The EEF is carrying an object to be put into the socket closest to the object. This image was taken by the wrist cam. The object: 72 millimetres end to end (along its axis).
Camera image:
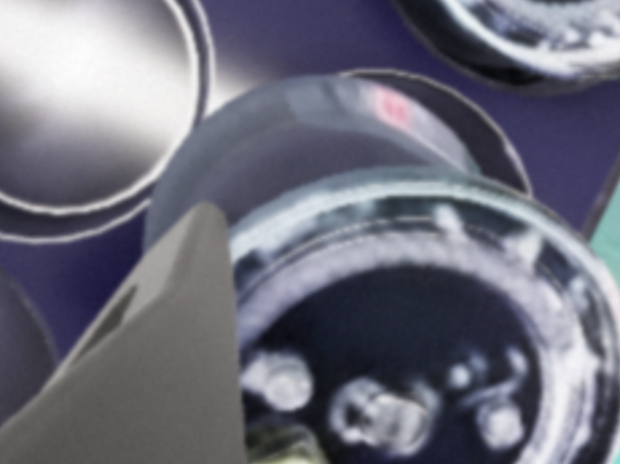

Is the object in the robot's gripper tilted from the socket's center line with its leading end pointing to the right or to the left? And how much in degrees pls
left, 1.4 degrees

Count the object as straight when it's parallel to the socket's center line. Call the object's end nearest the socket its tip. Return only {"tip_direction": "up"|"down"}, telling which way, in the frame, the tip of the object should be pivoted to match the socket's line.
{"tip_direction": "down"}

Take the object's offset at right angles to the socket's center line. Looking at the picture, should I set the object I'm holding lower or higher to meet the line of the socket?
lower

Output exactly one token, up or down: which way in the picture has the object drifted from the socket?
up

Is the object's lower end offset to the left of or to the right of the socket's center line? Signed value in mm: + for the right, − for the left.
-16.5

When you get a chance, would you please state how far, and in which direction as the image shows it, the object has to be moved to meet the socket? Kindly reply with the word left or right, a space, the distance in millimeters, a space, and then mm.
right 16.5 mm
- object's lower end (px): (316, 242)
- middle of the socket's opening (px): (378, 236)
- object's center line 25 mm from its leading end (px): (338, 291)
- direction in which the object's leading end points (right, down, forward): [-0.16, -0.44, 0.89]
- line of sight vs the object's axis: 22.8 degrees
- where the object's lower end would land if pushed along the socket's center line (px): (306, 230)
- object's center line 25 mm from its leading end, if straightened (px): (335, 263)
